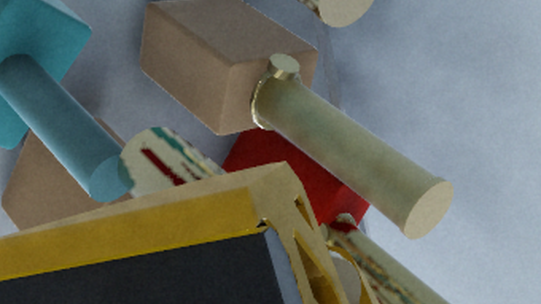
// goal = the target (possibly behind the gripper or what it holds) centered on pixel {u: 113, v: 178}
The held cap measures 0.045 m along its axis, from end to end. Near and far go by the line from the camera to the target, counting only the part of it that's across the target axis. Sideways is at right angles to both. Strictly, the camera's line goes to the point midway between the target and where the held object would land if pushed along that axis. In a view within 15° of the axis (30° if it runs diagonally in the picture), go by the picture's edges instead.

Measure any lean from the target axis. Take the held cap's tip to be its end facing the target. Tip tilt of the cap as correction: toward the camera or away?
As correction, the tip should be tilted 12° toward the camera.
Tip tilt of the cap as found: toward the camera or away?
As found, the tip is tilted 12° away from the camera.
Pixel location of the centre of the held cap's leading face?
(152, 162)
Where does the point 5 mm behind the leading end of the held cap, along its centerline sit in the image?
(166, 174)
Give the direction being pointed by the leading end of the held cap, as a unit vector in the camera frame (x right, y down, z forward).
[-0.52, -0.34, 0.78]
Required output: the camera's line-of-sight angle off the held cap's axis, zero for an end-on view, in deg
36°
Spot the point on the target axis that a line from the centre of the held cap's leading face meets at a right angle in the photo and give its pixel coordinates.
(120, 185)
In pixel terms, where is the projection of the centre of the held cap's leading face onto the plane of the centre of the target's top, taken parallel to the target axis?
(145, 155)
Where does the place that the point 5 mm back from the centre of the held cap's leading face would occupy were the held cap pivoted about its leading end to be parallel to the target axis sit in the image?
(169, 178)
